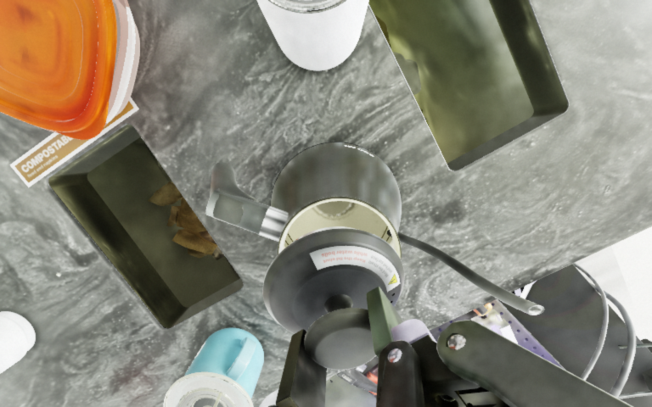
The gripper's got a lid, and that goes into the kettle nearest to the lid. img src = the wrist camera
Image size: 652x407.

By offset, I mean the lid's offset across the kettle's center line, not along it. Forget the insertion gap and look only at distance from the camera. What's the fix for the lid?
Move it toward the camera.
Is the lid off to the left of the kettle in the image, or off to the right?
It's off to the left.
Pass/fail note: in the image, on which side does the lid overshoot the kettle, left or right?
Left
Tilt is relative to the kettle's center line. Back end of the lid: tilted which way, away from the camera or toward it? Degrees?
Away from the camera, 16.0°
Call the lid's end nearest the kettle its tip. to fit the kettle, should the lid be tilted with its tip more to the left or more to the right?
right
